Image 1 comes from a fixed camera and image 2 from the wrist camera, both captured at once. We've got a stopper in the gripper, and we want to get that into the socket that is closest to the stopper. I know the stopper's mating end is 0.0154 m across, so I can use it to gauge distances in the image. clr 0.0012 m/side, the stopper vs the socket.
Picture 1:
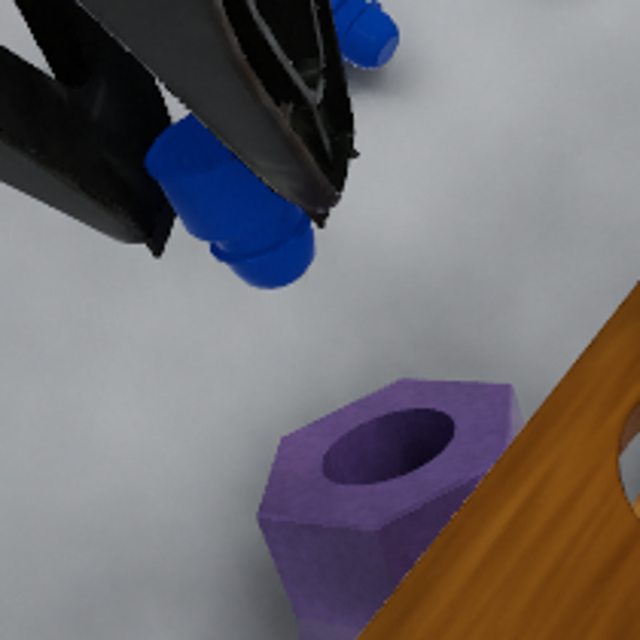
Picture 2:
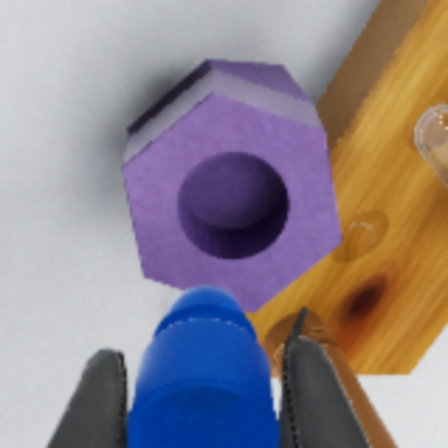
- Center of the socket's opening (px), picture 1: x=388, y=445
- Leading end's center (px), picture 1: x=283, y=271
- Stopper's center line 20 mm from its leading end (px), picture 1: x=213, y=134
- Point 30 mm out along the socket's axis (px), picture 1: x=314, y=236
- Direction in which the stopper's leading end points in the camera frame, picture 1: [0.27, 0.77, 0.57]
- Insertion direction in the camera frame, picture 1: [0.24, 0.88, 0.40]
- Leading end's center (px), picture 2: x=205, y=309
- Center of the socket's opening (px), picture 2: x=233, y=206
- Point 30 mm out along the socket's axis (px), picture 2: x=238, y=299
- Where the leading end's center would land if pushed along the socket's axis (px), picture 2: x=207, y=222
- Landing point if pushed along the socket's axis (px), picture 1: x=353, y=461

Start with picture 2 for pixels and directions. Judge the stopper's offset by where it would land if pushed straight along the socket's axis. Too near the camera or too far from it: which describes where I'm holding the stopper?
Too far from it.

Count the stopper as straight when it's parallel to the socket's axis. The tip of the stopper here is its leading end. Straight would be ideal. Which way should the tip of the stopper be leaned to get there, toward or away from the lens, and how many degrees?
Away from the lens, 12°

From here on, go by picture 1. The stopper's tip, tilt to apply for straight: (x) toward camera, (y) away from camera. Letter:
x

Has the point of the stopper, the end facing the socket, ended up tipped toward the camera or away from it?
Away from it

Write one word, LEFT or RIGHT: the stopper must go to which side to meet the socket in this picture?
RIGHT

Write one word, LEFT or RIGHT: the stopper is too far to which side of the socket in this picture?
LEFT
